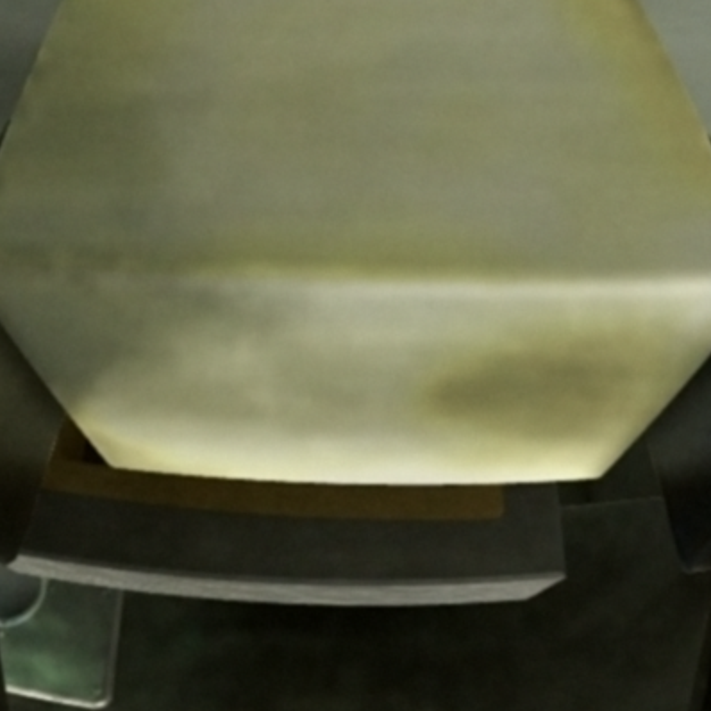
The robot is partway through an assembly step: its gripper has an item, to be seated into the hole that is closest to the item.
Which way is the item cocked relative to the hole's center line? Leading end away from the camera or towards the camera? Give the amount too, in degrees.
away, 1 degree
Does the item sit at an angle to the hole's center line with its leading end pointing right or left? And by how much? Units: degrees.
right, 1 degree
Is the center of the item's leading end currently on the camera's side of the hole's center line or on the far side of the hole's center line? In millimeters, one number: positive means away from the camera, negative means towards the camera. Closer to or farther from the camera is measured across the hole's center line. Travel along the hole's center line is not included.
-9.4
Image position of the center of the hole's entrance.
(262, 327)
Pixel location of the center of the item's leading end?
(352, 302)
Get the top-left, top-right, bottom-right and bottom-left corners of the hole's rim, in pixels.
(114, 199), (439, 205), (462, 485), (51, 464)
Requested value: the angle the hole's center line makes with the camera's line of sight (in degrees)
30 degrees
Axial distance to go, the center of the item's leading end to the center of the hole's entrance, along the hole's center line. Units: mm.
21.6 mm
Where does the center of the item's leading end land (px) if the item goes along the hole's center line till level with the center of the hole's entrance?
(347, 380)
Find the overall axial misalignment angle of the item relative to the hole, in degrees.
1 degree
